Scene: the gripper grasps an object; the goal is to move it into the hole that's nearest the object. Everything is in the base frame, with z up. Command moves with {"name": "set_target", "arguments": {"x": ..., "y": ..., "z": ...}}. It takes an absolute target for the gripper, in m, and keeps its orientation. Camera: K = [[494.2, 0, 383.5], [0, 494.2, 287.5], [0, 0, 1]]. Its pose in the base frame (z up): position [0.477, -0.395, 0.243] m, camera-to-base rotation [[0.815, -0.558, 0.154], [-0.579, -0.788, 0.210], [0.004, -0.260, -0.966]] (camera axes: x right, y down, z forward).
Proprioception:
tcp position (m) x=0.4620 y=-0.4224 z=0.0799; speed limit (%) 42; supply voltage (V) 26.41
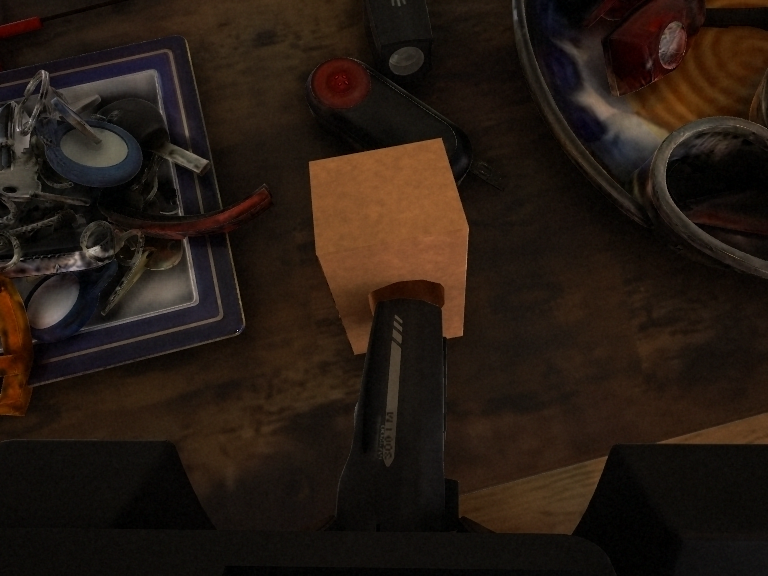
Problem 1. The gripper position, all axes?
x=0.4620 y=-0.4224 z=0.0799
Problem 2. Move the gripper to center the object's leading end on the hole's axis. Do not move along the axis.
{"name": "set_target", "arguments": {"x": 0.4615, "y": -0.4225, "z": 0.0791}}
